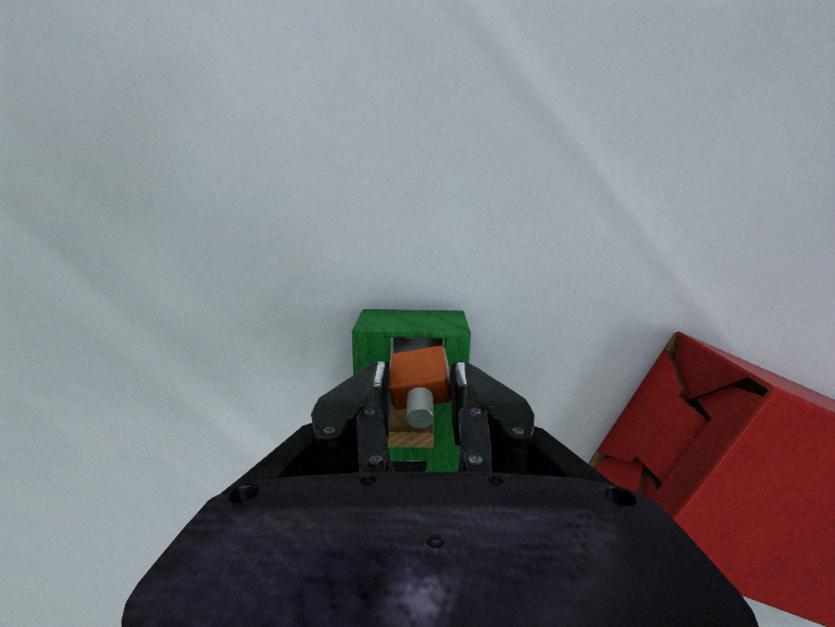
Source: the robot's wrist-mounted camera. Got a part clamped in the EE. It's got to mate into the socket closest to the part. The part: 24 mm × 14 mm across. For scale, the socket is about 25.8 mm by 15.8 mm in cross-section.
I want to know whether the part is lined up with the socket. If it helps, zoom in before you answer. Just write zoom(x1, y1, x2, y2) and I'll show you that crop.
zoom(360, 310, 510, 460)
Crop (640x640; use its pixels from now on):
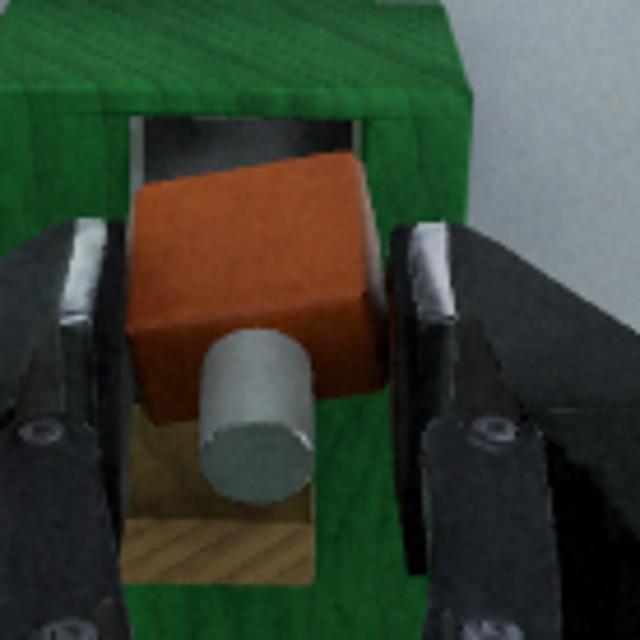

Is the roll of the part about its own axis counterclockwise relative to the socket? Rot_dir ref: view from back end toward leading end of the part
Yes

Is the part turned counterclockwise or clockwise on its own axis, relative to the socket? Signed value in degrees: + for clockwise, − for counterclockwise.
-12.4

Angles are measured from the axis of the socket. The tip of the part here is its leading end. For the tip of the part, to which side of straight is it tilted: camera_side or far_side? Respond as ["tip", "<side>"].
["tip", "camera_side"]

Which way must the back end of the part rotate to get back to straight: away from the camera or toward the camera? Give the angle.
Toward the camera, 12.8°

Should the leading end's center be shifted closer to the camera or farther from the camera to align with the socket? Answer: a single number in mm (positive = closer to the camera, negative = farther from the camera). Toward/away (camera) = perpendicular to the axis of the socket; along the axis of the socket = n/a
-4.0

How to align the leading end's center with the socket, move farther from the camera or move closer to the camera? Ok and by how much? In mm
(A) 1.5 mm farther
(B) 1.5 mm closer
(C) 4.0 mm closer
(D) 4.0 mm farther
D

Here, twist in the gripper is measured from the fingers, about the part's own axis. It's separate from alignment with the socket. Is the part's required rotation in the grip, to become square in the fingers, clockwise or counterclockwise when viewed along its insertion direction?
Clockwise

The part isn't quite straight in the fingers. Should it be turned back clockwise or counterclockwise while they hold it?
It should be turned back clockwise, 12.3 degrees.
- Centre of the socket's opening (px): (245, 186)
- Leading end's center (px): (255, 211)
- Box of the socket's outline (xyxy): [127, 116, 364, 255]
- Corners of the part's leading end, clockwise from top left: (132, 179), (353, 141), (375, 242), (161, 277)
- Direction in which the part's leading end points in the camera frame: [0.00, -0.50, 0.87]
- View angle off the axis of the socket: 23.0°
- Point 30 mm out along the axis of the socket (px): (239, 308)
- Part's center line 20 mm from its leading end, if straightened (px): (253, 299)
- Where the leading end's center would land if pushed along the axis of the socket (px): (257, 154)
